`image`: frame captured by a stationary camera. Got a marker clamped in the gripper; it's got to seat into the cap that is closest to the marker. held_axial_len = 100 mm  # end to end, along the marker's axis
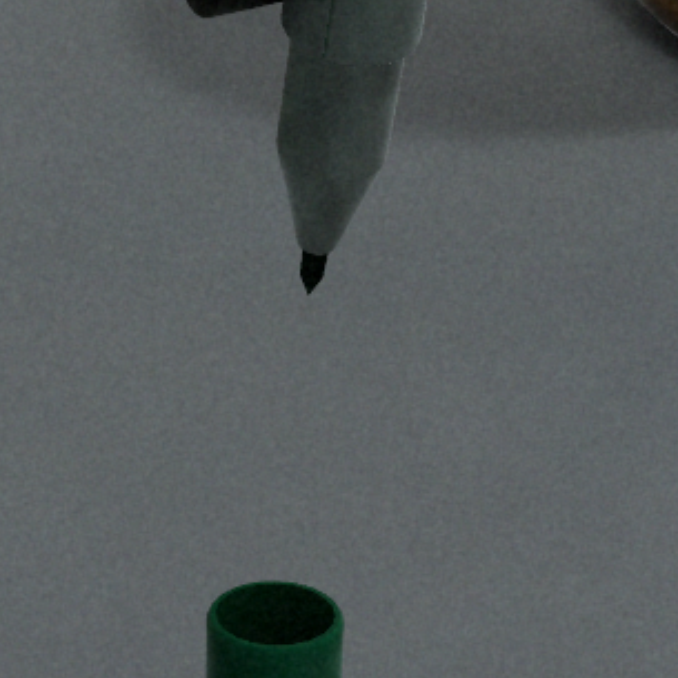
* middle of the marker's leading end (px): (308, 295)
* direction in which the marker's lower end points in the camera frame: [-0.12, 0.77, 0.63]
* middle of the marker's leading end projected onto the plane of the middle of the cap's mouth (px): (299, 605)

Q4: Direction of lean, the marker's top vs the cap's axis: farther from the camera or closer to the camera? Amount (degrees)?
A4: closer, 11°

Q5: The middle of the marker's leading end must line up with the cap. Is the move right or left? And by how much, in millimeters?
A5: left, 1.9 mm

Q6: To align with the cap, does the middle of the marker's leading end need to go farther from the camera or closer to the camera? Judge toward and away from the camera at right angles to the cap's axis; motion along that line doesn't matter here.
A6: closer

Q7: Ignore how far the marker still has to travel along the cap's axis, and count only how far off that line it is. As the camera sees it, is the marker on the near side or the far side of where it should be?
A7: the far side

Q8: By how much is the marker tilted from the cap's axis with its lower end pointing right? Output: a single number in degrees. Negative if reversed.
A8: -6

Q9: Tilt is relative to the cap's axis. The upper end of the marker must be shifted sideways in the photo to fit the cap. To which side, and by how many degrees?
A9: Left, 6°
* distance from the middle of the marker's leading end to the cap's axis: 2.4 mm
